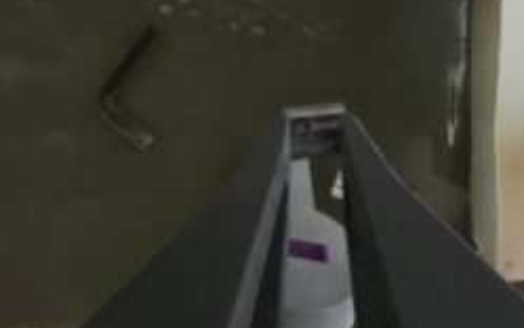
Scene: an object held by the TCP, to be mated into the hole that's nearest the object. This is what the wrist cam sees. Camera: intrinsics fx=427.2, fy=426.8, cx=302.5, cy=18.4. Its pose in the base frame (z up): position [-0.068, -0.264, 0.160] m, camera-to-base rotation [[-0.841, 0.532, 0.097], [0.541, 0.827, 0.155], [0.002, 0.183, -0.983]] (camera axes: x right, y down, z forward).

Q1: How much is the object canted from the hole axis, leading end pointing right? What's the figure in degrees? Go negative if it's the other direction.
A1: +13
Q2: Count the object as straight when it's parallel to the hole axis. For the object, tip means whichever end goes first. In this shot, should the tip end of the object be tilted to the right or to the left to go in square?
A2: It should be tilted to the left.
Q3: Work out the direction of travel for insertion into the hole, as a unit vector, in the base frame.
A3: [0.70, 0.71, 0.00]
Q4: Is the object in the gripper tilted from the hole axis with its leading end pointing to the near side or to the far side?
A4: Far side
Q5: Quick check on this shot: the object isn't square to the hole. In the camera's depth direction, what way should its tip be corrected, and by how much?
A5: Toward the camera, 4°
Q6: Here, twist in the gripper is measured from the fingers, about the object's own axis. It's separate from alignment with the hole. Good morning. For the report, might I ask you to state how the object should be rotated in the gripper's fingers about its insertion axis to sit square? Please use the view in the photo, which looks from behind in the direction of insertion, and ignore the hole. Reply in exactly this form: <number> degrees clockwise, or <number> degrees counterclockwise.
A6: 11 degrees clockwise
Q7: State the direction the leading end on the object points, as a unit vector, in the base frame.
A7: [0.51, 0.86, -0.04]
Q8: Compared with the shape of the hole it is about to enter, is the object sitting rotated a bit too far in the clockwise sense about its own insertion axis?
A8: No
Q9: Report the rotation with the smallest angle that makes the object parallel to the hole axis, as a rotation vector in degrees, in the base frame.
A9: [1, -1, -14]
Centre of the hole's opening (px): [293, 247]
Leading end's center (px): [315, 155]
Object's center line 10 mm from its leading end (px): [314, 119]
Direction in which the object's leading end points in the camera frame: [0.04, 0.98, 0.22]
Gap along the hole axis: 28 mm
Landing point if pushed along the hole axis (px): [293, 249]
